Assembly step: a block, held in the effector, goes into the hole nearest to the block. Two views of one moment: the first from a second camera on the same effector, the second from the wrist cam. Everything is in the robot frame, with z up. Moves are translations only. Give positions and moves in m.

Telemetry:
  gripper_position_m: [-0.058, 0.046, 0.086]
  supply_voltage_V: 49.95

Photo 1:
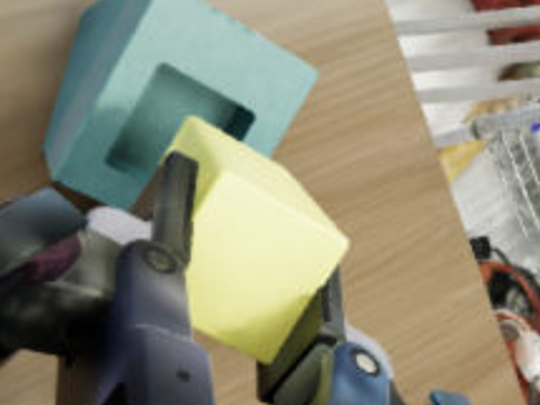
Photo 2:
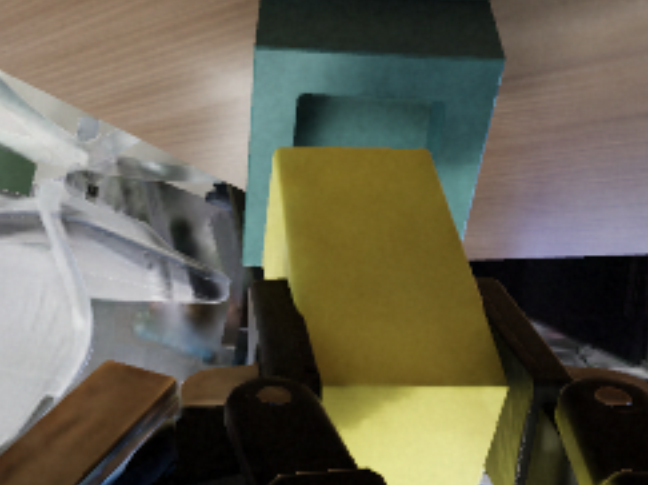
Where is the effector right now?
[-0.058, 0.046, 0.086]
